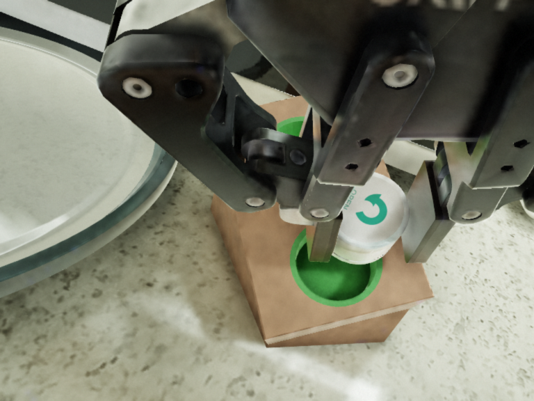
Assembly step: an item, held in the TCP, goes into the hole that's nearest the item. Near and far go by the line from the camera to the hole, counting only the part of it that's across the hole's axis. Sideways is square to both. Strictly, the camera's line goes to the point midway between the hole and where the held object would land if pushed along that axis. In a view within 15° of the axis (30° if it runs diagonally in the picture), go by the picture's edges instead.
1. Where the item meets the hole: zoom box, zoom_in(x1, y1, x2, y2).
zoom_in(230, 151, 480, 401)
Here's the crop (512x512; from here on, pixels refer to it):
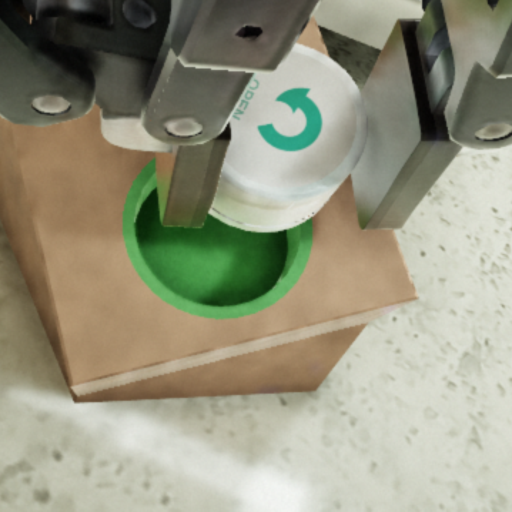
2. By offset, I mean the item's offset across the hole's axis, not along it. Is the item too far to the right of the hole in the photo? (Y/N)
Y
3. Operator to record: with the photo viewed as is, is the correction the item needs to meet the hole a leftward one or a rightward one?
Leftward
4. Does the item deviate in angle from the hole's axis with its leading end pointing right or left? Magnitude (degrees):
1° left
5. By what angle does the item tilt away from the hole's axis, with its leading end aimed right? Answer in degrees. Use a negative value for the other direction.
-1
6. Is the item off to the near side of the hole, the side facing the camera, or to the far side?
far
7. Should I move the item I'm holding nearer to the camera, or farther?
I should move it nearer.
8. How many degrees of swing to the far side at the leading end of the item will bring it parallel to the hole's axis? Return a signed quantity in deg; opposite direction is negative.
1
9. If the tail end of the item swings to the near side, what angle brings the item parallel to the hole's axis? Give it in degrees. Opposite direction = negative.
1
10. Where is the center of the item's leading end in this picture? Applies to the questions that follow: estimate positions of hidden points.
(257, 156)
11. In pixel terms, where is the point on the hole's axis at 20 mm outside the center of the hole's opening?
(229, 199)
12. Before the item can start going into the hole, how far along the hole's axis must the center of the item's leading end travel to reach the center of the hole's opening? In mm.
Unclear when looking along the axis: roughly 0 to 10 mm. A look from the side would help.
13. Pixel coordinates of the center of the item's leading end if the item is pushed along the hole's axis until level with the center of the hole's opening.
(253, 165)
